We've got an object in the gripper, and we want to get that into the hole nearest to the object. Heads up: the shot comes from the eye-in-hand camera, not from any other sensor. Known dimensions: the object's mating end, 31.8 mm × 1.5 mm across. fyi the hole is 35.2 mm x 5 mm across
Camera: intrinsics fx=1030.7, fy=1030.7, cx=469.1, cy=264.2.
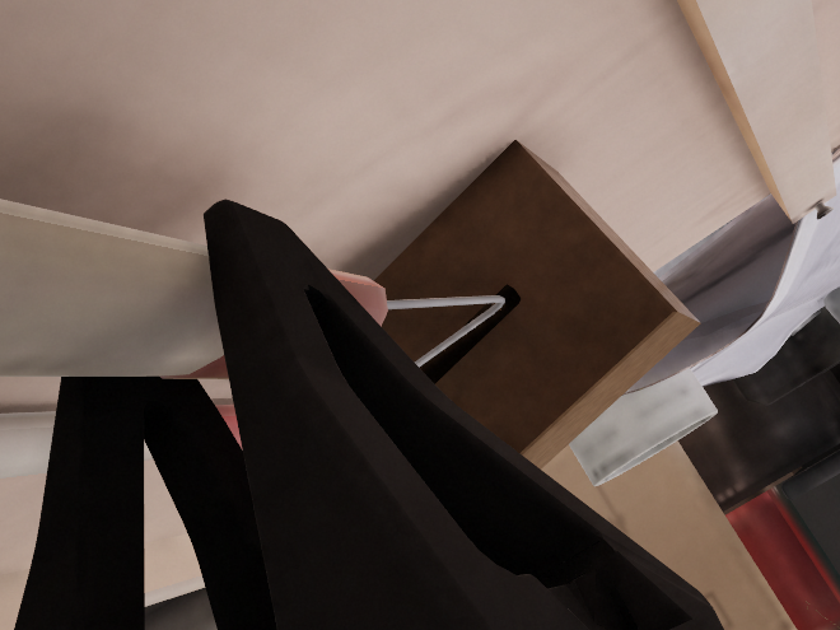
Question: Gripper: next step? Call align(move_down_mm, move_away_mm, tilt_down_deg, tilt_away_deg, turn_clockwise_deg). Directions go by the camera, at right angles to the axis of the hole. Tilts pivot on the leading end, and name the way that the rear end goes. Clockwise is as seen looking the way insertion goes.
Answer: align(1.0, -0.7, -1, -1, -9)
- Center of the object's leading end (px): [451, 341]
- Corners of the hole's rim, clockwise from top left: [393, 392], [508, 282], [523, 299], [407, 410]
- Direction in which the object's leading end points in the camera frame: [0.36, 0.11, 0.93]
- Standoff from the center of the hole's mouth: 2.5 mm
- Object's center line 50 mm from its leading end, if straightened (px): [343, 326]
